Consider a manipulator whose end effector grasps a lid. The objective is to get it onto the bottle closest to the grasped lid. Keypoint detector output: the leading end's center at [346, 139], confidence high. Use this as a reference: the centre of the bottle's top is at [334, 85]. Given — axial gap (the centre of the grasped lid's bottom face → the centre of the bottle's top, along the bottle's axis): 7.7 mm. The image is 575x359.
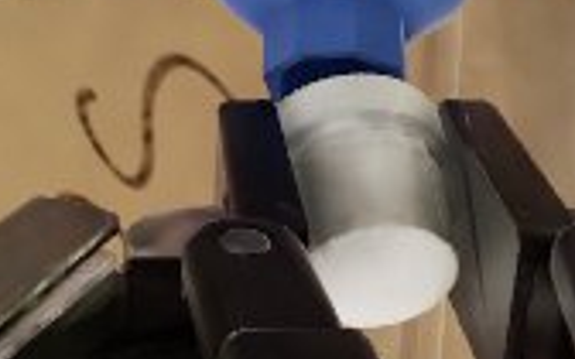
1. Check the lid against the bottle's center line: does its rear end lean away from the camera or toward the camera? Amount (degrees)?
Toward, 18°
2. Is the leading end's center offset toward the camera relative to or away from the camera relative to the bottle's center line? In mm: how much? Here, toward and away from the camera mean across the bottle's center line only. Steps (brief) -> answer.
Leading end at [346, 139], bottle at [334, 85]
Gap along the axis ≈ 7.7 mm
Pushed straight on, it lands at [347, 87]
Its miss has a component of 1.5 px away from the camera
Scale that way ≈ 3.36 px/mm
Offset = 1.5 / 3.36 = 0.4 mm
Final answer: Away, 0.4 mm
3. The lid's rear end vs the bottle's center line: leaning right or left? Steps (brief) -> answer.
Leading end at [346, 139]
20 mm back along its center line: [372, 259]
If it were straight, that would be at [345, 285]
The difference has a component of 26.4 px right
At about 8.27 px/mm, that's 26.4 / 8.27 = 3.2 mm
Its rear end leans asin(3.2 / 20) = 9° that way, so its leading end points left
Final answer: Right
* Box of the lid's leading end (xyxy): [254, 72, 439, 200]
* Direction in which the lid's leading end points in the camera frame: [-0.04, -0.68, 0.73]
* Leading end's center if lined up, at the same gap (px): [334, 137]
